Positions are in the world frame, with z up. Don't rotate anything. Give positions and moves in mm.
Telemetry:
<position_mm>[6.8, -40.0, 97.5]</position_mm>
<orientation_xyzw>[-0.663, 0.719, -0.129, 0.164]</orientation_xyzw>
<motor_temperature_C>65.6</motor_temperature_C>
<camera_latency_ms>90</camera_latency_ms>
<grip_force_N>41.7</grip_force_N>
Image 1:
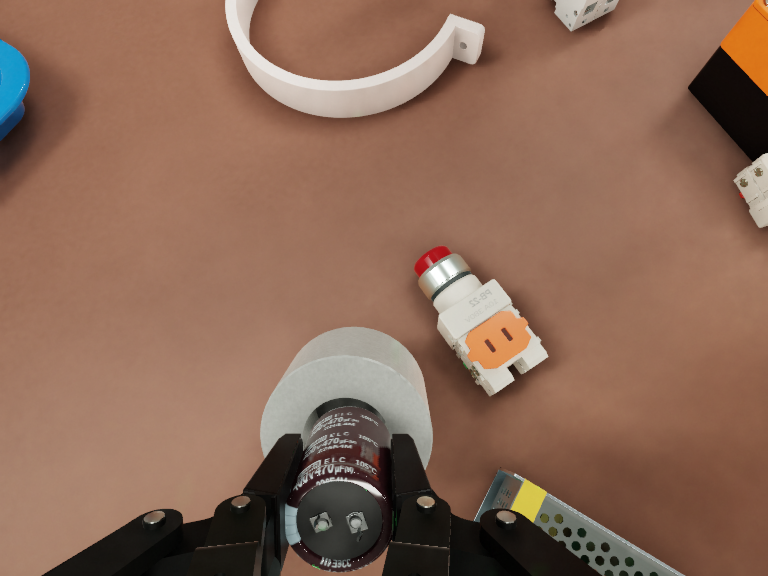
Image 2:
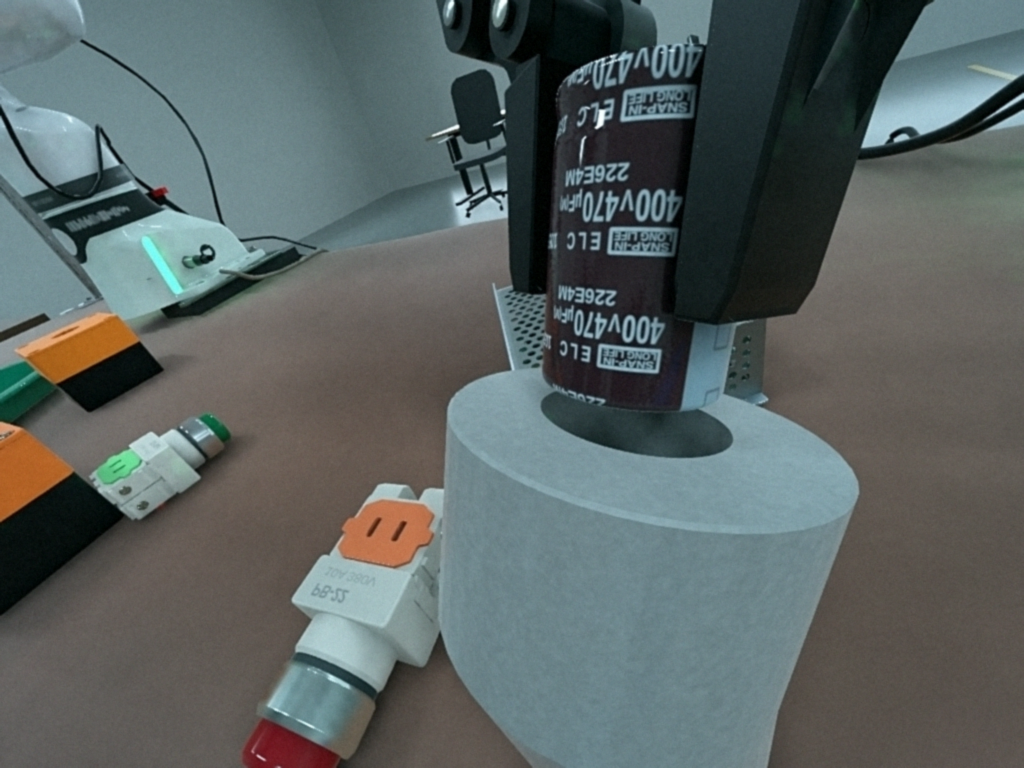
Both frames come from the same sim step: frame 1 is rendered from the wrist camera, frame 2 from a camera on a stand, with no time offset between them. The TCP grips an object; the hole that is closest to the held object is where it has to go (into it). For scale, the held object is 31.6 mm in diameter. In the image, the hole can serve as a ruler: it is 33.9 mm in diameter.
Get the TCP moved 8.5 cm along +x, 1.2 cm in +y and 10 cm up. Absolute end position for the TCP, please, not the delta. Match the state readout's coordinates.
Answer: [91.8, -28.0, 197.5]
